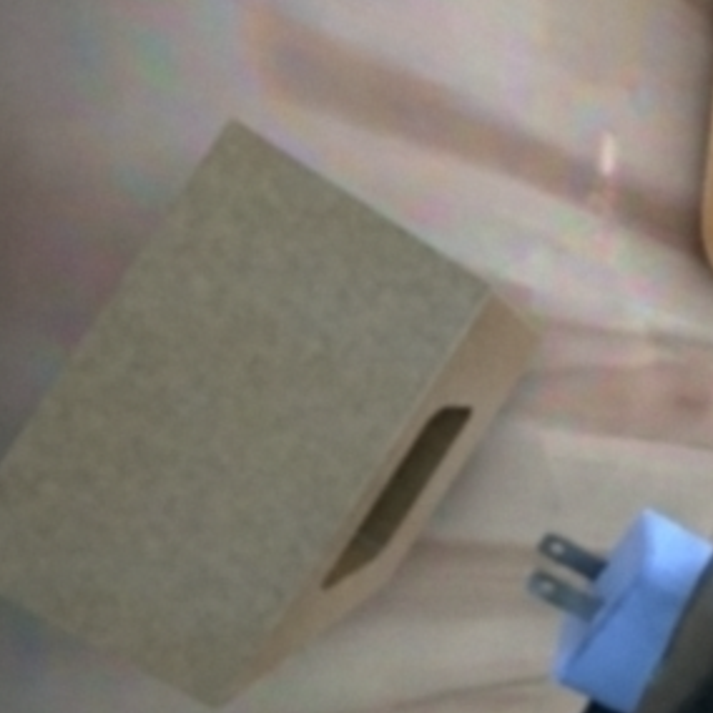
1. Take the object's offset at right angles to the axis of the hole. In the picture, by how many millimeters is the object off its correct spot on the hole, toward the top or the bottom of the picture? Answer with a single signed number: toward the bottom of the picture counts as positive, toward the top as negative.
-1.9 mm

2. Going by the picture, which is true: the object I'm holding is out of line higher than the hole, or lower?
higher

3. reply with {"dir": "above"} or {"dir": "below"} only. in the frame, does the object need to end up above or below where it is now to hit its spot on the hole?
{"dir": "below"}

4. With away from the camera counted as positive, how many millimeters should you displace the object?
-3.3 mm

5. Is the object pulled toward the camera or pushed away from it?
pushed

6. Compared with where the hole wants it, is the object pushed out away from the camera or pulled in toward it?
Pushed out

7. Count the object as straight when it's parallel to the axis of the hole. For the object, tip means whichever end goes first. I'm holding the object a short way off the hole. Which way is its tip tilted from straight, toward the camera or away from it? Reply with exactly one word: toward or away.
toward

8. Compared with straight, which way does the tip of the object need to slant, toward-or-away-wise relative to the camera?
Away from the camera

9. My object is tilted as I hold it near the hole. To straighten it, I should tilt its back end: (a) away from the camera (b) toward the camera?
b

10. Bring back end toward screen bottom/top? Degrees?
Toward screen bottom, 3°
